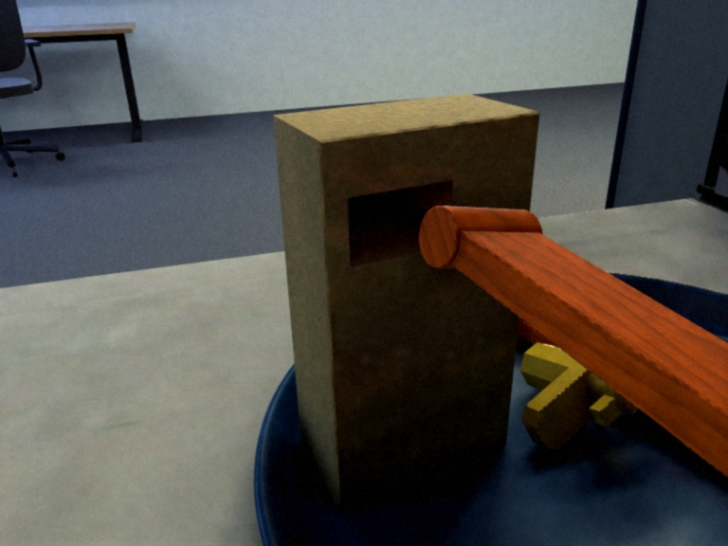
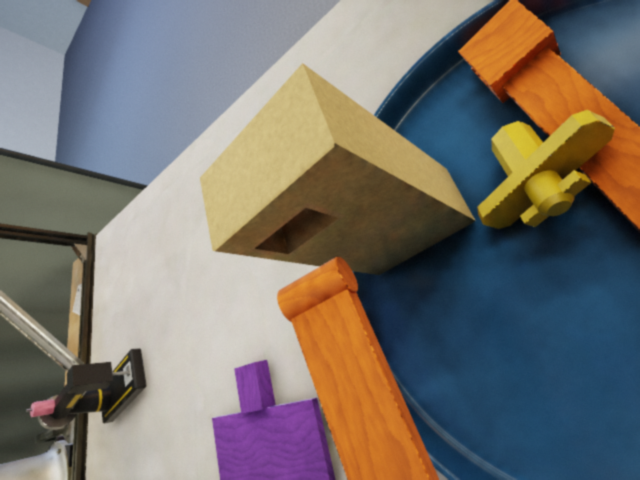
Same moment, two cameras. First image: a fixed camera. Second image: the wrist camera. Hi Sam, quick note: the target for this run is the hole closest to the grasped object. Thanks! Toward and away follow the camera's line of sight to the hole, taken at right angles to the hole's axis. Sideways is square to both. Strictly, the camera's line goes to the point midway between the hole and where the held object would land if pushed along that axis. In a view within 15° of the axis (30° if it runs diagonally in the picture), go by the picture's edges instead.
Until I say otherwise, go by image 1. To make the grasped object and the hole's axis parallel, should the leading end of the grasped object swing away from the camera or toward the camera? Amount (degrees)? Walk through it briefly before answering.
Leading end at (463, 226)
50 mm back along its center line: (627, 335)
If it were straight, that would be at (624, 318)
The difference has a component of 13.8 px away from the camera
At about 3.37 px/mm, that's 13.8 / 3.37 = 4.1 mm
Its rear end leans asin(4.1 / 50) = 5° that way, so its leading end points toward the camera
Answer: away, 5°
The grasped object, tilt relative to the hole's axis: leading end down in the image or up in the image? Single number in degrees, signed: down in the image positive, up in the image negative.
-3
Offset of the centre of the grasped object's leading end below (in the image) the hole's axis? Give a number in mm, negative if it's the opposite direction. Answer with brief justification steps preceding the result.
Leading end at (463, 226), hole at (402, 223)
Gap along the axis ≈ 21.3 mm
Pushed straight in, it lands at (419, 200)
Its miss has a component of 28.2 px up in the image
Scale that way ≈ 3.72 px/mm
Offset = 28.2 / 3.72 = 7.6 mm
Answer: -7.6
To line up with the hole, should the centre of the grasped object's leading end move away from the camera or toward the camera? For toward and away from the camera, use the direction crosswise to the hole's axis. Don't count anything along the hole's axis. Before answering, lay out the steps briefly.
Image 1: leading end at (463, 226), hole at (402, 223)
Image 2: leading end at (310, 273), hole at (296, 233)
Let g be the gap along the axis, d the offset away from image 1's camera, and s the offset downward in image 1
s ≈ -7.6 mm
In image 1 it looks 12.9 mm out along the axis: 0.57 g + 0.82 d + 0.03 s = 12.9
In image 2 it looks 15.4 mm out along the axis: 0.89 g - 0.02 d + 0.46 s = 15.4
Solving: g = 21.3 mm, d = 1.2 mm
Answer: toward
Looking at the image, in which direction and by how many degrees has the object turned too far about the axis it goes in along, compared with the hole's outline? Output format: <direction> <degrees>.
clockwise 13
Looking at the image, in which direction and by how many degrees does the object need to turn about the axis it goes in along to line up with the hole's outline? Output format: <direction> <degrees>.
counterclockwise 13
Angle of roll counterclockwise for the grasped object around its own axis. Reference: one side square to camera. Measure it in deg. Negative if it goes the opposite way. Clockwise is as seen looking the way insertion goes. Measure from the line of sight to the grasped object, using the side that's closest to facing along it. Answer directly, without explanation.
+24
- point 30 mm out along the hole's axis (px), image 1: (463, 264)
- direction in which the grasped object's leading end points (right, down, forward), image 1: [-0.46, -0.45, 0.76]
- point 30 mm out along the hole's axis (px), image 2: (316, 301)
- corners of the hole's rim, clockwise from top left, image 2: (254, 248), (305, 207), (338, 218), (288, 254)
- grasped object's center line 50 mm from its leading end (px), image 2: (366, 415)
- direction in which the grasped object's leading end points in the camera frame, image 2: [-0.36, -0.85, 0.38]
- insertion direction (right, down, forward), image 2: [-0.28, -0.86, 0.43]
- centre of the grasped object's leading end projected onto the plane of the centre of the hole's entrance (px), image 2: (295, 224)
